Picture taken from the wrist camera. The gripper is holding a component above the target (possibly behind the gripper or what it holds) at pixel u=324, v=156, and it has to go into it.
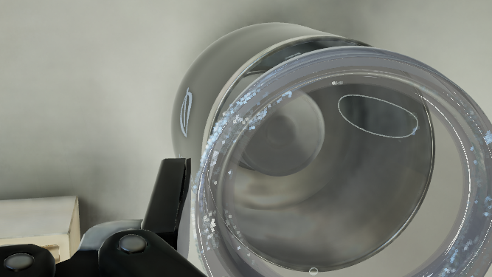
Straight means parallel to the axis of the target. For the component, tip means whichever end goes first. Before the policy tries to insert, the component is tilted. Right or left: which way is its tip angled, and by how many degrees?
Right, 10 degrees
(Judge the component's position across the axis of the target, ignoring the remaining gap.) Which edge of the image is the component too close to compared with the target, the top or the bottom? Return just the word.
top
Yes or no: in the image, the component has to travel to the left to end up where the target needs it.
No
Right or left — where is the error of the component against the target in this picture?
Left
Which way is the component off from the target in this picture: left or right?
left
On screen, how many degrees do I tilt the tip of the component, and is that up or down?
11°, down
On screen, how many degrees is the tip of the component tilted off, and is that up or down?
11°, up
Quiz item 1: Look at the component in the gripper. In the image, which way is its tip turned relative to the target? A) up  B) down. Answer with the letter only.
A
